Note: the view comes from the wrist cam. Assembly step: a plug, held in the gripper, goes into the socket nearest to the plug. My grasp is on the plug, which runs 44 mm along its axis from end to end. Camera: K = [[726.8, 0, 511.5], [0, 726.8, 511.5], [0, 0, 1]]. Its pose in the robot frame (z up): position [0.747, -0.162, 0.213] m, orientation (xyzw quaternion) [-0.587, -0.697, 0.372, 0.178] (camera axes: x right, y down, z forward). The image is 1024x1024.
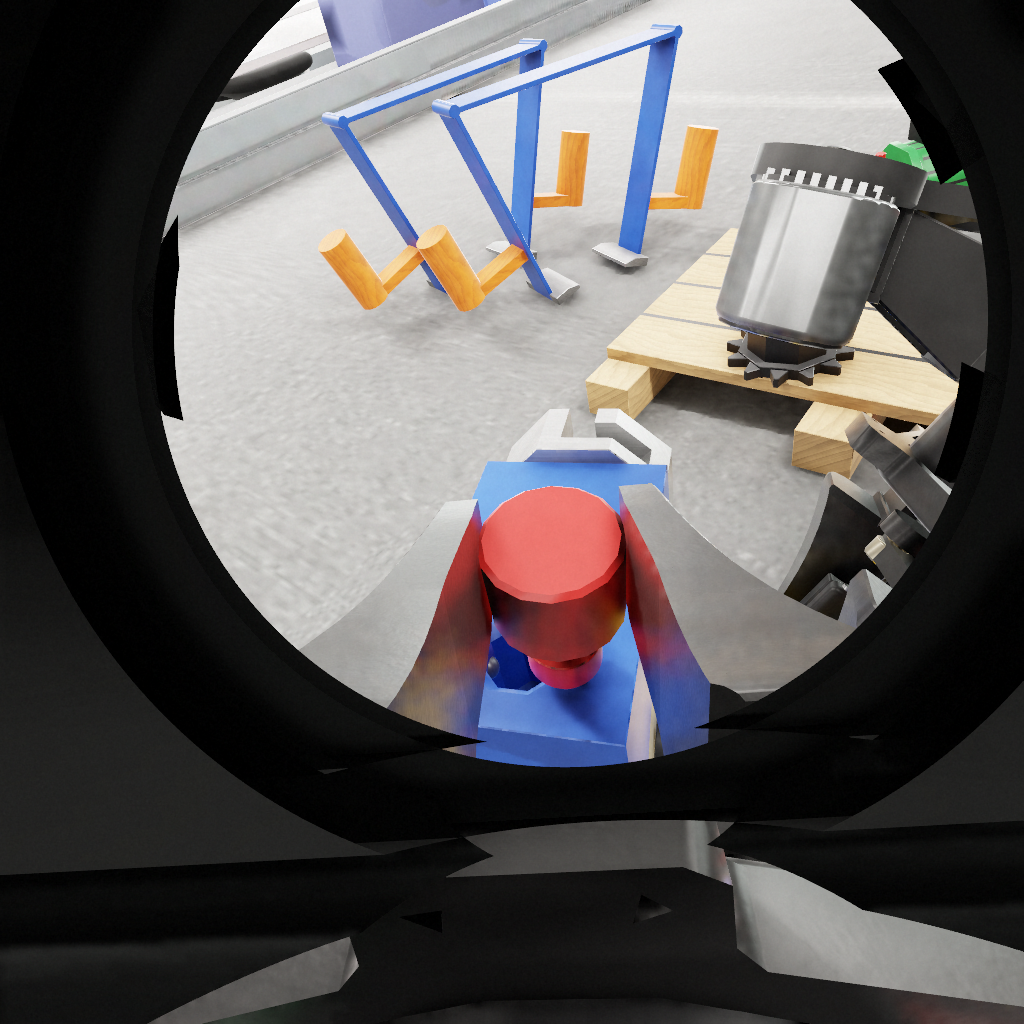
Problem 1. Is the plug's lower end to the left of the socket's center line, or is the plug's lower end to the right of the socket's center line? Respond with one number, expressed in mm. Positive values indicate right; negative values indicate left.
9.3

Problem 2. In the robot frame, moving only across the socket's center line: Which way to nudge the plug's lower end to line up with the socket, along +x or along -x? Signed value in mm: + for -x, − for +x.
3.6

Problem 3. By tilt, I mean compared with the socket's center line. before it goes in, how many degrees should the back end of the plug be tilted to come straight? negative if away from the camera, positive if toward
-7°

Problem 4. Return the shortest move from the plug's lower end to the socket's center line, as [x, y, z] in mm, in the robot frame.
[-3.6, -11.9, 0.0]

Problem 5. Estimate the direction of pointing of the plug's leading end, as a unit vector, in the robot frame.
[-0.09, -0.09, -0.99]

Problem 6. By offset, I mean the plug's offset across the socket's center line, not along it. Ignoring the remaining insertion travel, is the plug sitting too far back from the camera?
No.

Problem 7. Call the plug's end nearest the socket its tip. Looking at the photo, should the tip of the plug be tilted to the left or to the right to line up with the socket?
To the right.

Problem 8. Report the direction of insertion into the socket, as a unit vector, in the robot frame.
[0.00, 0.00, -1.00]

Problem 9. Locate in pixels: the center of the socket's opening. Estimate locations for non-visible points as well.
[520, 651]

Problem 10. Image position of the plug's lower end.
[566, 664]

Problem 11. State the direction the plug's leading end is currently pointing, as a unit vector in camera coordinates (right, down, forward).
[0.12, 0.66, 0.74]

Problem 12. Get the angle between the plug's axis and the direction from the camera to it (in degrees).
30 degrees

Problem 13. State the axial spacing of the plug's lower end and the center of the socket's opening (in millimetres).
2.1 mm

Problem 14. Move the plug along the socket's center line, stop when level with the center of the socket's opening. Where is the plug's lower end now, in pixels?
[567, 670]

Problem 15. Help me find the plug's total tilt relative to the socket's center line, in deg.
7 degrees
